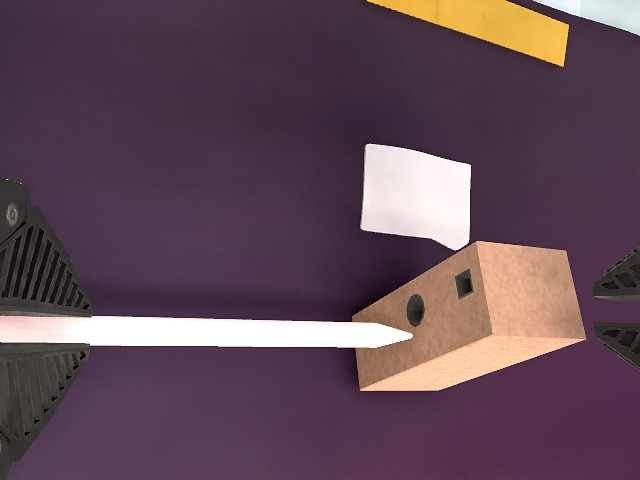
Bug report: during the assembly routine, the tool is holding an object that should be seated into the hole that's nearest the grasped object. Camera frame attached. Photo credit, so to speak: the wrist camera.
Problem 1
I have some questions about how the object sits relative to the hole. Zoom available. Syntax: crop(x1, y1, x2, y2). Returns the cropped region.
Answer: crop(340, 270, 470, 400)
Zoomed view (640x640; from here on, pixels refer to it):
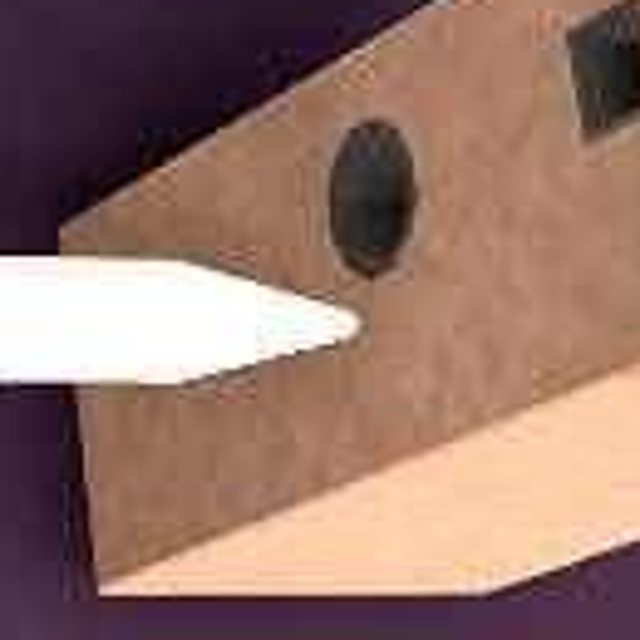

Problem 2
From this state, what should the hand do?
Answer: Shift the object 9 mm toward the top of the picture and 1 mm to the far side. Then push it straight in.

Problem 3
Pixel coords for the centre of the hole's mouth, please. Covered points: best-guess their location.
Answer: (371, 197)

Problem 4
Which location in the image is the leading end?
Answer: (355, 323)

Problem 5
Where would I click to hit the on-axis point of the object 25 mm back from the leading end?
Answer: (56, 318)

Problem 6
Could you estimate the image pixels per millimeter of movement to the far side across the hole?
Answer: 7.5

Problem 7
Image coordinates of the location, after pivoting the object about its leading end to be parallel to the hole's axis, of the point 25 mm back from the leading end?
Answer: (58, 312)

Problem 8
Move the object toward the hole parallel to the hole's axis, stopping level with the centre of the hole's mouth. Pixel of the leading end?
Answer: (372, 324)
